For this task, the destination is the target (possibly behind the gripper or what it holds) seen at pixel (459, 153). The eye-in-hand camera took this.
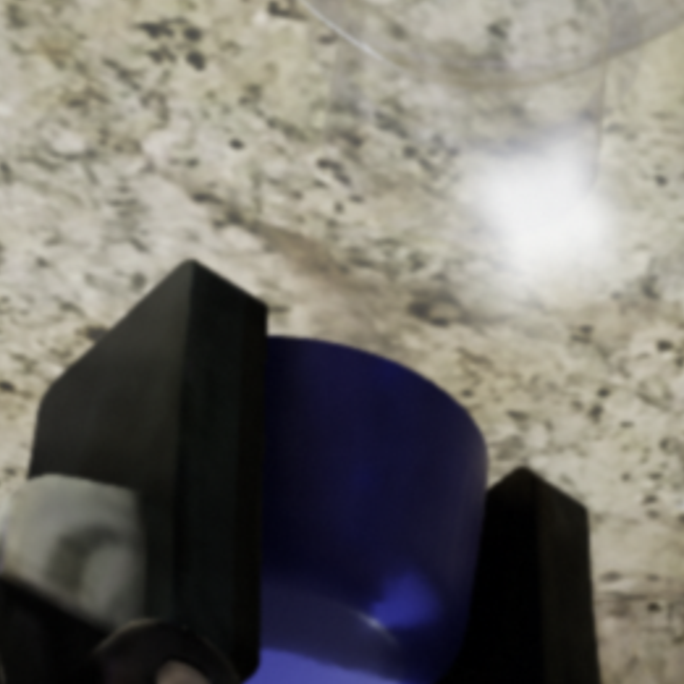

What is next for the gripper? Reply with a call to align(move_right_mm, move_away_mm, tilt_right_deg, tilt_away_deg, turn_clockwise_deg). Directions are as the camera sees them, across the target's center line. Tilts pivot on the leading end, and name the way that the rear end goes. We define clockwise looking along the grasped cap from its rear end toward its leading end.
align(9.6, -5.9, 1, 0, 0)
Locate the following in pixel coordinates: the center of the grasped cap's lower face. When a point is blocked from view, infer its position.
(306,443)
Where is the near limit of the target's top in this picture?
(477,55)
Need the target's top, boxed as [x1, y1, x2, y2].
[322, 54, 600, 243]
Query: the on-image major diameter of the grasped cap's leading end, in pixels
368 px
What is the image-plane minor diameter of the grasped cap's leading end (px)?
200 px
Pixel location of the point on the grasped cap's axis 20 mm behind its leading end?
(268,651)
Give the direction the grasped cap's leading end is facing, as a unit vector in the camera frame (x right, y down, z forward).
[0.14, -0.80, 0.59]
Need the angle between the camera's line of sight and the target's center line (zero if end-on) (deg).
48 degrees
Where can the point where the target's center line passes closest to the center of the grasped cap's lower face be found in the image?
(425,421)
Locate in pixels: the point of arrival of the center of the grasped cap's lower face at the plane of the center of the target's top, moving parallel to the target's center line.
(350,180)
